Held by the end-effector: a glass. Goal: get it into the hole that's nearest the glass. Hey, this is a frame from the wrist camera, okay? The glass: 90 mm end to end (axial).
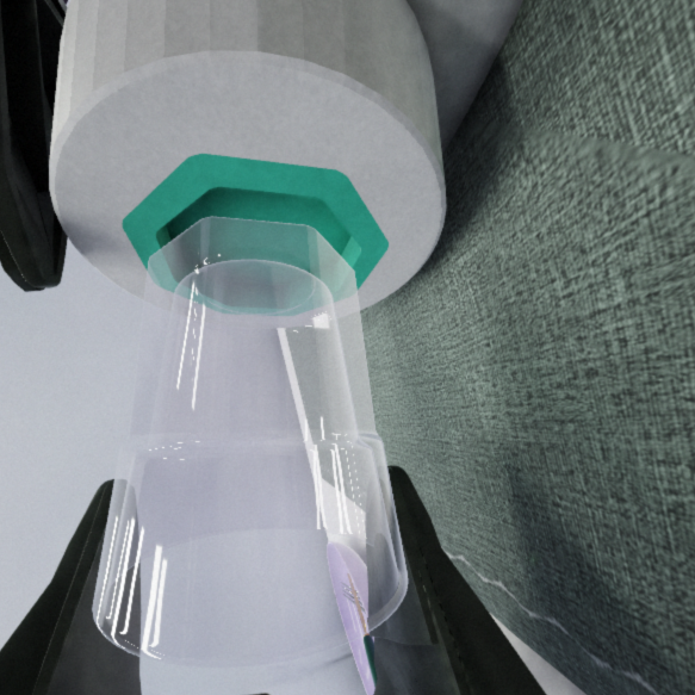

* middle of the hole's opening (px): x=262, y=267
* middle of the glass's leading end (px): x=256, y=286
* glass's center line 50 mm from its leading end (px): x=258, y=433
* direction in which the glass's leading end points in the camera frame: [-0.03, -0.99, 0.14]
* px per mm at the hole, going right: 2.7
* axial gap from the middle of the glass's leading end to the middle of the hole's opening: 12.3 mm
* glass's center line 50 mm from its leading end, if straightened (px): x=257, y=433
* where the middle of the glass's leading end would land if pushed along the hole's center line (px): x=255, y=253
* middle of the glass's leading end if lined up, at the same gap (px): x=262, y=298

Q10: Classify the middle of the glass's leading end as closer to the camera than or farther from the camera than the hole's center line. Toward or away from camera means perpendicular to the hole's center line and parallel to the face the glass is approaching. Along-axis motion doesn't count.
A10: closer

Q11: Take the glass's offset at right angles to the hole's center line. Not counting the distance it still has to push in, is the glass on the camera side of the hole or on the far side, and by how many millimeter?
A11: On the camera side, 8.0 mm.

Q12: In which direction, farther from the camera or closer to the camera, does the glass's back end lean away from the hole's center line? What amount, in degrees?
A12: closer, 1 degree
